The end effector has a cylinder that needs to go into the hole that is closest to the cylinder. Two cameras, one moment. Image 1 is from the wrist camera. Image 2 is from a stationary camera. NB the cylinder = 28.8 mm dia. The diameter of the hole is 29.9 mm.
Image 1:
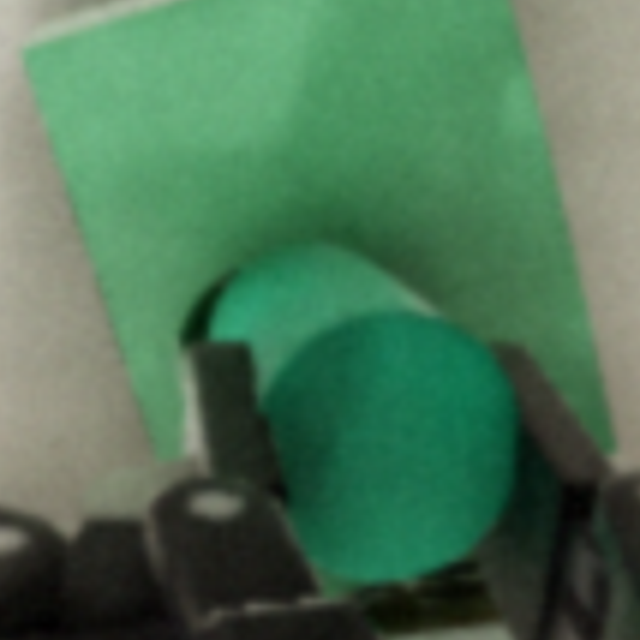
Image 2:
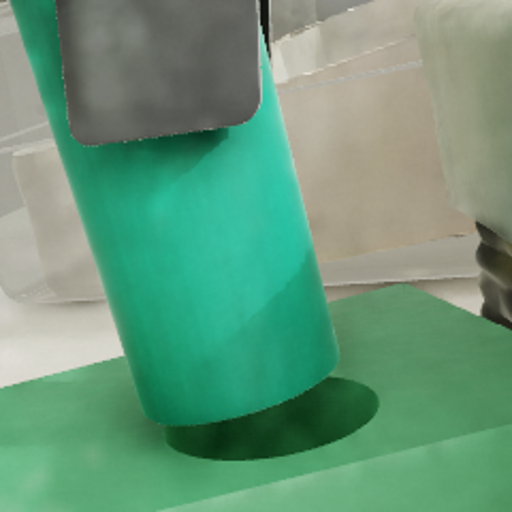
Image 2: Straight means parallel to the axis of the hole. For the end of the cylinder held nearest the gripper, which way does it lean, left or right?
left

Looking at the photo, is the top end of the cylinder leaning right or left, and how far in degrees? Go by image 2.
Left, 6.6°

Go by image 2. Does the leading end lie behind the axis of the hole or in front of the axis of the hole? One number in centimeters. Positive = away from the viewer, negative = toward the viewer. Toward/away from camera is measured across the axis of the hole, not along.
0.39

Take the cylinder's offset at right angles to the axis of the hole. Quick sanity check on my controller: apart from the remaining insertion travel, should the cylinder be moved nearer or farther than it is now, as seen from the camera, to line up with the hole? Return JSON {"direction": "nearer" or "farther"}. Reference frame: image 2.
{"direction": "nearer"}

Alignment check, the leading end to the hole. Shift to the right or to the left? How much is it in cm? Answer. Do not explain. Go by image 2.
right, 0.33 cm
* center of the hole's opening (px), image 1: [279, 358]
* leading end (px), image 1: [308, 343]
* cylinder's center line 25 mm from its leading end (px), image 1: [336, 379]
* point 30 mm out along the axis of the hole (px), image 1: [300, 432]
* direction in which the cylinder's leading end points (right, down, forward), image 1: [0.03, -0.12, 0.99]
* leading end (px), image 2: [238, 384]
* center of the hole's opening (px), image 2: [267, 414]
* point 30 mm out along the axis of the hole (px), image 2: [237, 204]
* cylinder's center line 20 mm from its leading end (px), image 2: [201, 252]
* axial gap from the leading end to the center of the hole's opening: 0.39 cm
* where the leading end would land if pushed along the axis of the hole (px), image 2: [242, 408]
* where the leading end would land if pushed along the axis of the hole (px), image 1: [305, 335]

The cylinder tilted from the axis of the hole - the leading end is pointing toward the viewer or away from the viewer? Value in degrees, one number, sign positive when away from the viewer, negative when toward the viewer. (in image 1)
5.8

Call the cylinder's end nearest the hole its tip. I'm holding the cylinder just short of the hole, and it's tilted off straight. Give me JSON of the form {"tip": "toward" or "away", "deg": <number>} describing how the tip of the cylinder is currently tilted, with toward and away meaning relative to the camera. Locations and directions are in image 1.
{"tip": "away", "deg": 5.8}
